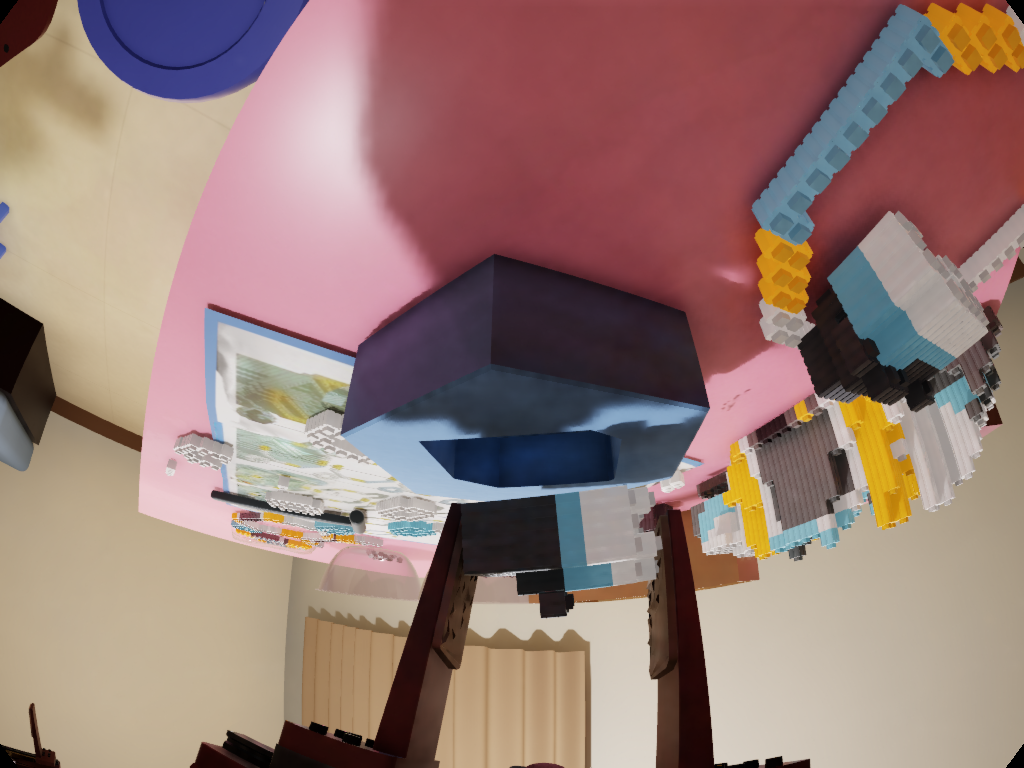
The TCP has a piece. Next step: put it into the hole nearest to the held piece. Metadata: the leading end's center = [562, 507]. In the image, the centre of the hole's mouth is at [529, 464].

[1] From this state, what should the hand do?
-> Tilt the piece's tail end 4° left and 3° toward the camera, pivoting on its leading end. Shift the piece 9 mm left and 7 mm toward the camera. Then guide it straight in.
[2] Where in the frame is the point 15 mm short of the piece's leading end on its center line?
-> [567, 560]
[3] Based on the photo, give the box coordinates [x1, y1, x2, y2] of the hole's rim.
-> [419, 431, 620, 487]
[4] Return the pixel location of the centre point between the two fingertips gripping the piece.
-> [564, 534]
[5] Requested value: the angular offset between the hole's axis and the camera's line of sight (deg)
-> 71
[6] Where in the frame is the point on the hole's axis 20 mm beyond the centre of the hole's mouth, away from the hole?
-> [530, 537]
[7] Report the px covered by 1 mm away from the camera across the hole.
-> 1.2
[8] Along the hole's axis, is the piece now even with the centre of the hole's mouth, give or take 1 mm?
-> No
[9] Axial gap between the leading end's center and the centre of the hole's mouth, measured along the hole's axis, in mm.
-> 10 mm
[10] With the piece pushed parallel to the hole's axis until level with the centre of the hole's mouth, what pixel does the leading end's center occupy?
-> [561, 471]
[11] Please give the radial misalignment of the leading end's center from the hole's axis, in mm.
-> 11
